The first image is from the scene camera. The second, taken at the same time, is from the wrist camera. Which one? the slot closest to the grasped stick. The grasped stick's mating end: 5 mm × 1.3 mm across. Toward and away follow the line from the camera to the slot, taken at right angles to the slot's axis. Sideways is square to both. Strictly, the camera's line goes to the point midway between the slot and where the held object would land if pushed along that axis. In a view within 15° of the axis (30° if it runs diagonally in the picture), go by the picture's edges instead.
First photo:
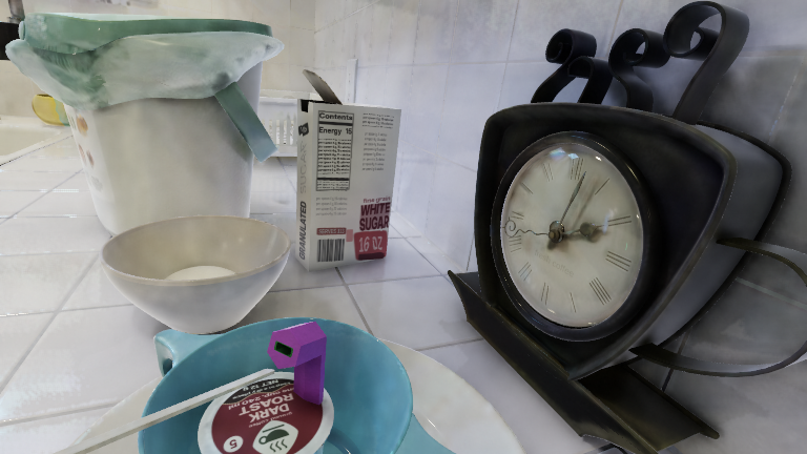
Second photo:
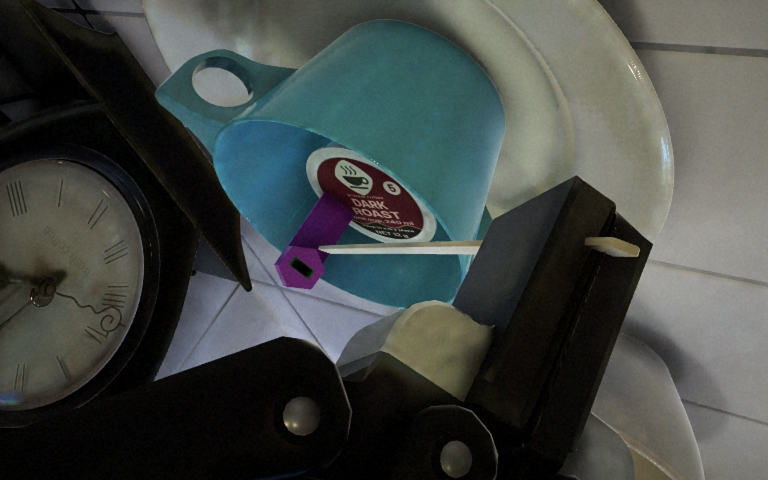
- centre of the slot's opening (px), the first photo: [283, 349]
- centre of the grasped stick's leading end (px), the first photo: [270, 370]
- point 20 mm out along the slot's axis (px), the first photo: [241, 364]
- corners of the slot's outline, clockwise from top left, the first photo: [277, 341], [291, 348], [289, 356], [275, 349]
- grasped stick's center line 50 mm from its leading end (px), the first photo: [114, 434]
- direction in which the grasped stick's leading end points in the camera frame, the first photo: [0.43, 0.04, 0.90]
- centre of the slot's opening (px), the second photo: [301, 267]
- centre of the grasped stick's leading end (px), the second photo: [325, 249]
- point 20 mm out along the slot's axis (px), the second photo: [309, 268]
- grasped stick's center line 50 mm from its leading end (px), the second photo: [365, 249]
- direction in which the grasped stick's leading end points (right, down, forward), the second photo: [-0.28, 0.01, 0.96]
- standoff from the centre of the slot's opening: 0.5 mm
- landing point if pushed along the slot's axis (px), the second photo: [325, 249]
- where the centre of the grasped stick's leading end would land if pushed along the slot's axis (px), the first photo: [271, 370]

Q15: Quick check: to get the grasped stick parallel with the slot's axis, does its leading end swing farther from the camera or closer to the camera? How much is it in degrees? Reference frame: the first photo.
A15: farther, 5°

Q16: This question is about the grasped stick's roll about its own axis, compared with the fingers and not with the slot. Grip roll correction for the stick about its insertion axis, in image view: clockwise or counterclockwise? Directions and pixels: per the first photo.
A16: clockwise

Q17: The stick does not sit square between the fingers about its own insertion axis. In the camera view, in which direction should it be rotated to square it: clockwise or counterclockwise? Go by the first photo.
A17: Clockwise

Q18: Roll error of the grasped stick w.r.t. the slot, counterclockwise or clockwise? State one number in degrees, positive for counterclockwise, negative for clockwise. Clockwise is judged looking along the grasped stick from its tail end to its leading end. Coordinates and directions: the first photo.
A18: 19

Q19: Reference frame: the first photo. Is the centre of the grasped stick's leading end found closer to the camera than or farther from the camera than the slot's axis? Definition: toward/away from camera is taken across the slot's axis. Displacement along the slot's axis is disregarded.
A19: farther

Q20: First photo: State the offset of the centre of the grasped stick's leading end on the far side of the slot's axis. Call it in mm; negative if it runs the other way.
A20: 7.7

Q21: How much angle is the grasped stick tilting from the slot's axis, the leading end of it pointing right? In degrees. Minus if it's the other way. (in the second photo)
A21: -5

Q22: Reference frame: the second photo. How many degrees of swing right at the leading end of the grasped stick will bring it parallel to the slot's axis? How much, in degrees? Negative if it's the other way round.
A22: 5

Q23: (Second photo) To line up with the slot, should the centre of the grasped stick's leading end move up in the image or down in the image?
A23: down

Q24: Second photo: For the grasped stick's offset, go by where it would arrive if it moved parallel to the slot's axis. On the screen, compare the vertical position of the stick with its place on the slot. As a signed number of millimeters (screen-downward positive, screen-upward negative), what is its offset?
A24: -5.8 mm
